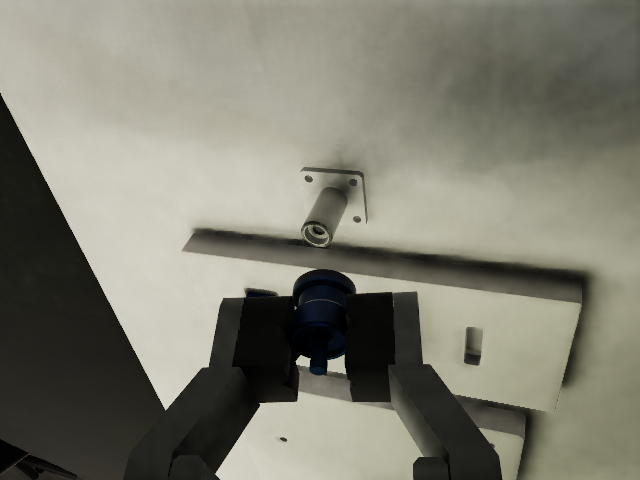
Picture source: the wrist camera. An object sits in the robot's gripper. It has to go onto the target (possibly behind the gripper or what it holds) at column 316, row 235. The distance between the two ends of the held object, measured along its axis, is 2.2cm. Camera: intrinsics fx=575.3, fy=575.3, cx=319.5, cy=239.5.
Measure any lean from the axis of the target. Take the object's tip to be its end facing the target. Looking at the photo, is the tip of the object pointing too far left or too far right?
It's pointing too far left.
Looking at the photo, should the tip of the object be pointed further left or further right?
It should be pointed further right.
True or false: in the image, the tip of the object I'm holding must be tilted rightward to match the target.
True
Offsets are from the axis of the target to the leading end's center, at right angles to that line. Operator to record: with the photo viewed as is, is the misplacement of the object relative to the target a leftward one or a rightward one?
Rightward
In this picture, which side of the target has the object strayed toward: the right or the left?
It has strayed toward the right.
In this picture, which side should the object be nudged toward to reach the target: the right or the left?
It should be nudged toward the left.
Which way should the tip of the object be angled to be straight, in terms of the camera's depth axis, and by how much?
Toward the camera, 4°
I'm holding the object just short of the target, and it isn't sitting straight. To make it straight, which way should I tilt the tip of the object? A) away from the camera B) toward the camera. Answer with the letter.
B
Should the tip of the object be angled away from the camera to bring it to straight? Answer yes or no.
no
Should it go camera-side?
No.
